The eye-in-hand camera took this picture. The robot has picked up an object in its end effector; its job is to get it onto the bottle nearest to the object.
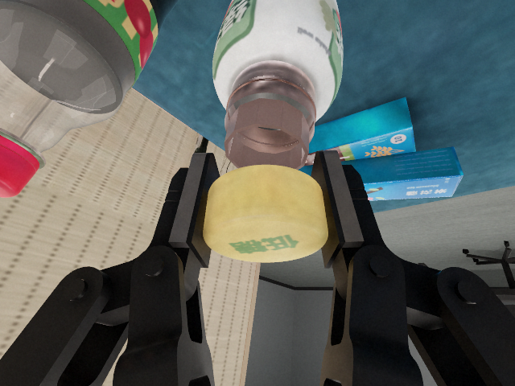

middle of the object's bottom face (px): (264, 200)
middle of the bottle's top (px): (265, 154)
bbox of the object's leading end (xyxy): [208, 164, 322, 225]
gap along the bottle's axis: 21.9 mm
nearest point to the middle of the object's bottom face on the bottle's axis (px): (259, 202)
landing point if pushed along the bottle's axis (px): (270, 152)
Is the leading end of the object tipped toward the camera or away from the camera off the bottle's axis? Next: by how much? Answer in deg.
5 deg away
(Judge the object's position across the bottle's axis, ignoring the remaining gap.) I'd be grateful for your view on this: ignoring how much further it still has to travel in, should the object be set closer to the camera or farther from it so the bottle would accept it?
farther
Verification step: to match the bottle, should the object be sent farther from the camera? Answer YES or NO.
YES
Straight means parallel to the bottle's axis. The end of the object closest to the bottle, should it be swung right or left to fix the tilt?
It should be swung right.
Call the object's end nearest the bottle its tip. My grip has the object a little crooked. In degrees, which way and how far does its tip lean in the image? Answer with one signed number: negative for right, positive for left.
6°
